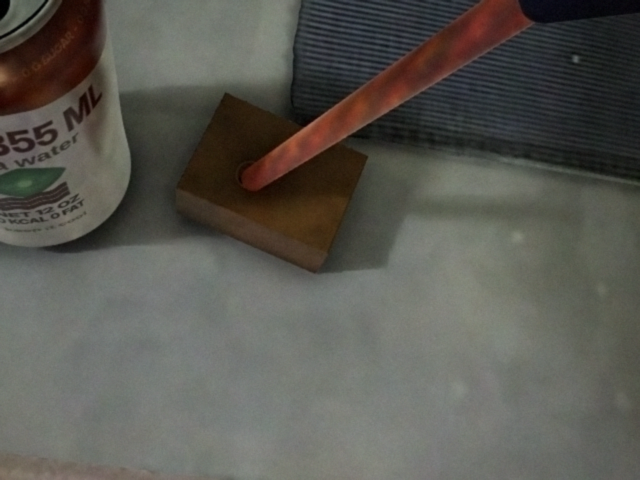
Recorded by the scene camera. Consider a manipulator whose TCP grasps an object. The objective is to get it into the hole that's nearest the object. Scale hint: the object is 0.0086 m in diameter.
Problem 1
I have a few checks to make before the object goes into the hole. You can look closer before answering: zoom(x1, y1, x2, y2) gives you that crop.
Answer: zoom(200, 130, 300, 230)
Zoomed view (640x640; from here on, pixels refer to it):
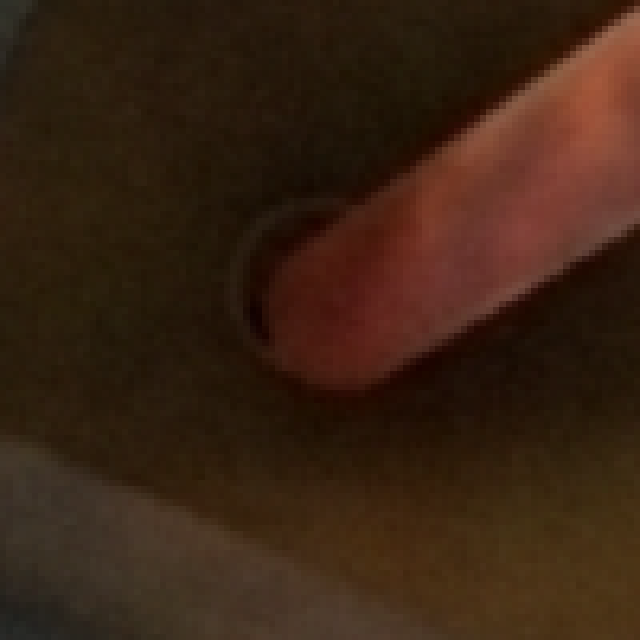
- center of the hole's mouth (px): [326, 289]
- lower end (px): [332, 319]
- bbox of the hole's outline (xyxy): [238, 209, 414, 370]
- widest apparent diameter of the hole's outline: 177 px
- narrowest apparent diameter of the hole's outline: 160 px
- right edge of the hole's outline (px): [412, 309]
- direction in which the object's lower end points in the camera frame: [-0.42, 0.14, 0.90]
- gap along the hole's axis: 1.8 mm
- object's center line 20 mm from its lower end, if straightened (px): [367, 172]
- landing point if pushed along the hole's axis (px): [330, 331]

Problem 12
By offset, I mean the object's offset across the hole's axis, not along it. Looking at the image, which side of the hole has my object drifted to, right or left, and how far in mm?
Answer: Right, 0.7 mm

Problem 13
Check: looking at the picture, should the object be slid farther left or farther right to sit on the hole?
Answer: Farther left

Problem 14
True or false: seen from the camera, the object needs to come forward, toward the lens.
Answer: False

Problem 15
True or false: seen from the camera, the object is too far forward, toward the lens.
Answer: True

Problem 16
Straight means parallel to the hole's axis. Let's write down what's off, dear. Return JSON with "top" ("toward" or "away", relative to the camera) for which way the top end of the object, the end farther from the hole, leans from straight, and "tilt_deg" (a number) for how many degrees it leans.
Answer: {"top": "toward", "tilt_deg": 6}

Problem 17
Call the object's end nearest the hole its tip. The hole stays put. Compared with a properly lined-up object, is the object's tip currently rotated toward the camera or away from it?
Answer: The tip is rotated 6° away from the camera.
